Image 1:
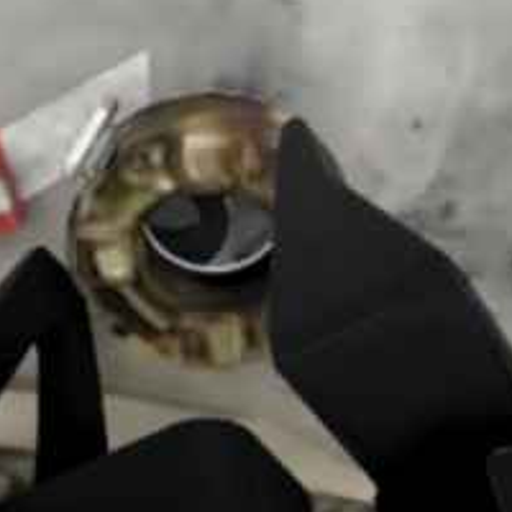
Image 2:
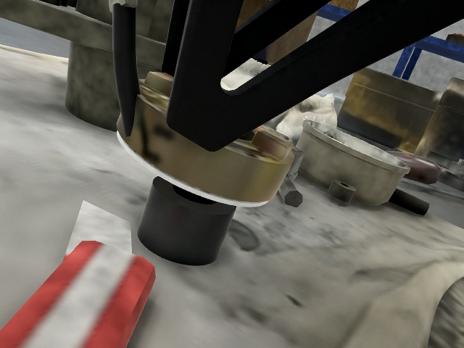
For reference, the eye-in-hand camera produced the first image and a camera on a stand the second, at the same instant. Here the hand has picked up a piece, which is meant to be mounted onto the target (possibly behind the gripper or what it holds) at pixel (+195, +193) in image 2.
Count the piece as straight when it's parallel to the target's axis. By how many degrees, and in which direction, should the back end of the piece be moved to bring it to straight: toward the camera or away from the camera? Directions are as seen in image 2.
2°, away from the camera
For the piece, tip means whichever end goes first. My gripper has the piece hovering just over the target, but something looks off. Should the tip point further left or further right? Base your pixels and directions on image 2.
Further right.
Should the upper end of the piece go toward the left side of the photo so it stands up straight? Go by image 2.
Yes
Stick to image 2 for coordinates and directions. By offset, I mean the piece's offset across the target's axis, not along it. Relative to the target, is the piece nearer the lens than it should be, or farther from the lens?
Farther
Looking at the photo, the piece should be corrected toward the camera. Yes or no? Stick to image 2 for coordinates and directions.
Yes
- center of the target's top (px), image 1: (166, 221)
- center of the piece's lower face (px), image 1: (213, 208)
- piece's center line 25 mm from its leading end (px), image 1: (210, 286)
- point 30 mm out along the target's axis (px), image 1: (155, 298)
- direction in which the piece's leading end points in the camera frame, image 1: [-0.02, -0.39, 0.92]
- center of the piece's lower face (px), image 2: (196, 160)
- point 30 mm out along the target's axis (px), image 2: (228, 97)
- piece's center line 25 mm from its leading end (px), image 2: (230, 89)
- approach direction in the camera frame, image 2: [-0.33, 0.90, 0.28]
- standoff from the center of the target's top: 6 mm
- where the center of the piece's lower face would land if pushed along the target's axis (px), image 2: (190, 178)
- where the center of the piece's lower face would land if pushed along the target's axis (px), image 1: (213, 194)
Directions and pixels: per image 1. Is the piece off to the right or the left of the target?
It's off to the right.
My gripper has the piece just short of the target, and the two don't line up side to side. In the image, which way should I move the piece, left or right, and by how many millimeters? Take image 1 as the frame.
Left, 9 mm
